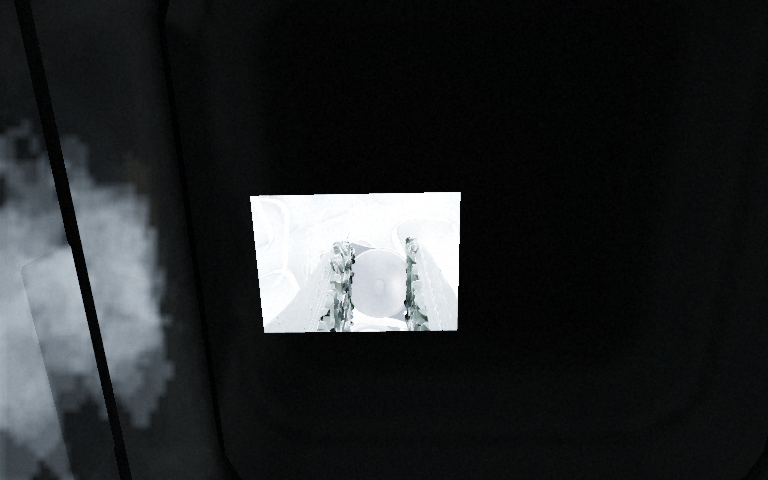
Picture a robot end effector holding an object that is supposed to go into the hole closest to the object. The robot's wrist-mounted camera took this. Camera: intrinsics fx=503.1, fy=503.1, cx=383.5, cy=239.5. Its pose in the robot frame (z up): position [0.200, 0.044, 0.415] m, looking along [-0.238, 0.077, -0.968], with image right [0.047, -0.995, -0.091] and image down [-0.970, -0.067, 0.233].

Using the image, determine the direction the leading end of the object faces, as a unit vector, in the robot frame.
[-0.15, 0.08, -0.99]

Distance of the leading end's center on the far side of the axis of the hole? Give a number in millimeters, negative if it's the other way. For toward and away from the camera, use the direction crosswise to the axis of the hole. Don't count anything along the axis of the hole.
4

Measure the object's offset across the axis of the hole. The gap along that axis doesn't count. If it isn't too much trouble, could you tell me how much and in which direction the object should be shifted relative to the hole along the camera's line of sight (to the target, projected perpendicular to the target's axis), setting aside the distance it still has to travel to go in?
4 mm toward the camera

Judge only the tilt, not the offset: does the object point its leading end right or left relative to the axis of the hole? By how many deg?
2° left

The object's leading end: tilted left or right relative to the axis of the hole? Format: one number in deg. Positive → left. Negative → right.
2

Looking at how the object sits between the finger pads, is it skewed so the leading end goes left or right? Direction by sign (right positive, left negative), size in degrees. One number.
-1

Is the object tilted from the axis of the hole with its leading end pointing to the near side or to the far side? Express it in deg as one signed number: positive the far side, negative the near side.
9

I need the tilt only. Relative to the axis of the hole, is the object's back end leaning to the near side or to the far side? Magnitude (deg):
9° to the near side

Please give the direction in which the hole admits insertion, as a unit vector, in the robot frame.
[0.00, 0.00, -1.00]

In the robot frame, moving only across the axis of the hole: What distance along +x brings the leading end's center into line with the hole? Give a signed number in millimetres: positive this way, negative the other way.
4

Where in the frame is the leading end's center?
x=379, y=281

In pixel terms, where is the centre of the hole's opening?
x=382, y=259

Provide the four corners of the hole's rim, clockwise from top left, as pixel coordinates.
x=312, y=206, x=462, y=222, x=450, y=312, x=307, y=295

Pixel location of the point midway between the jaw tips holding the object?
x=379, y=258

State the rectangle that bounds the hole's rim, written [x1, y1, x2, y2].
[307, 206, 462, 312]

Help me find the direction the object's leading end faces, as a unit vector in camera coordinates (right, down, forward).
[0.00, -0.09, 1.00]

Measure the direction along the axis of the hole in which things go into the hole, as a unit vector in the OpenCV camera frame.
[0.09, -0.23, 0.97]

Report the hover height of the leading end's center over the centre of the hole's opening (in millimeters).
6

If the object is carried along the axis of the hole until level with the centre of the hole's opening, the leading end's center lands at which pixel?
x=381, y=274

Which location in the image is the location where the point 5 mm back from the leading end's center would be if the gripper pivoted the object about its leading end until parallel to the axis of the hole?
x=377, y=286

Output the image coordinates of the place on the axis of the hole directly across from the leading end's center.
x=380, y=265

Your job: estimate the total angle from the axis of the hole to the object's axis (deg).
10
